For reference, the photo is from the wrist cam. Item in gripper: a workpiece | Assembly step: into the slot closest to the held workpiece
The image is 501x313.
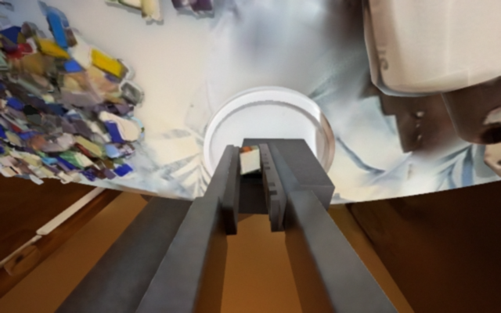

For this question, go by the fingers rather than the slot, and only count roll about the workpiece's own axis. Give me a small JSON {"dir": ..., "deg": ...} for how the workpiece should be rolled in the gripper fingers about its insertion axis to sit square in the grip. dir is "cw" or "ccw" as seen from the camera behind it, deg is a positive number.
{"dir": "cw", "deg": 15}
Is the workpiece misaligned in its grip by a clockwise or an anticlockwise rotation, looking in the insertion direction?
Anticlockwise
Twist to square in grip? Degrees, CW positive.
+15°
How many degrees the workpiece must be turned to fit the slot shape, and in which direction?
20° clockwise
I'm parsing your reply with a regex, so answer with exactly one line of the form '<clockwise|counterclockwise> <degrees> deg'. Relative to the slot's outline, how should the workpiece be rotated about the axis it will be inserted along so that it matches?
clockwise 20 deg
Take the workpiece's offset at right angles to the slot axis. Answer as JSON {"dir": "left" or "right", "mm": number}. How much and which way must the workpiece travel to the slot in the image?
{"dir": "right", "mm": 1.7}
